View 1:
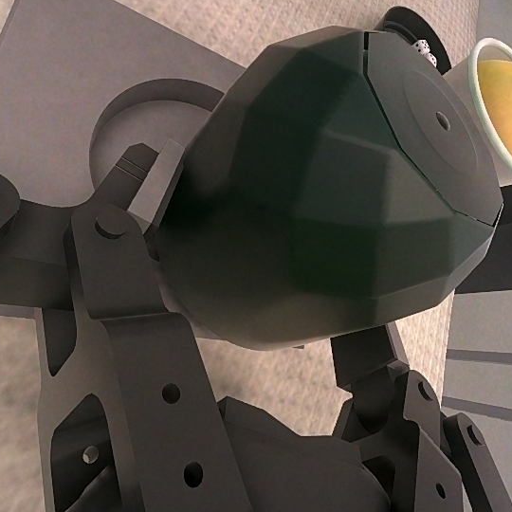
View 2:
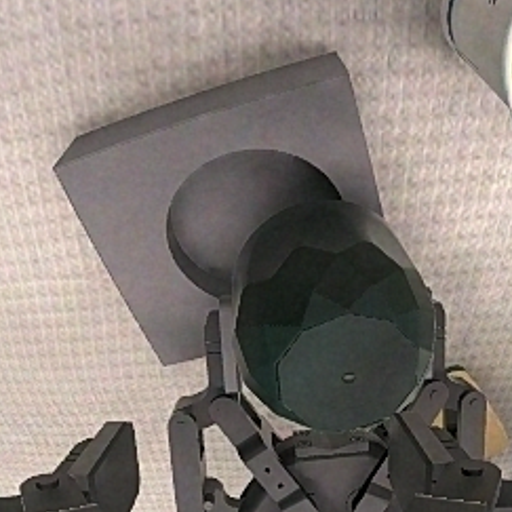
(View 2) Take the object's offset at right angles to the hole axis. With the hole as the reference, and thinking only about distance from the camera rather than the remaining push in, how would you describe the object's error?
Further from the camera than the target
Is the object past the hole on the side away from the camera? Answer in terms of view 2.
Yes
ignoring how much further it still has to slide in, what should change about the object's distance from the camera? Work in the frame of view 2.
make it closer
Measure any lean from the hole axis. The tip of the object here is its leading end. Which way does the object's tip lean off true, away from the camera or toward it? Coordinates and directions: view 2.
Away
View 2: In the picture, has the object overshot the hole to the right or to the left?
It has overshot to the right.
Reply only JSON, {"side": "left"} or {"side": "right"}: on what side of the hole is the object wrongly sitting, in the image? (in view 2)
{"side": "right"}
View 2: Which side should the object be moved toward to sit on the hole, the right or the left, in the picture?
left
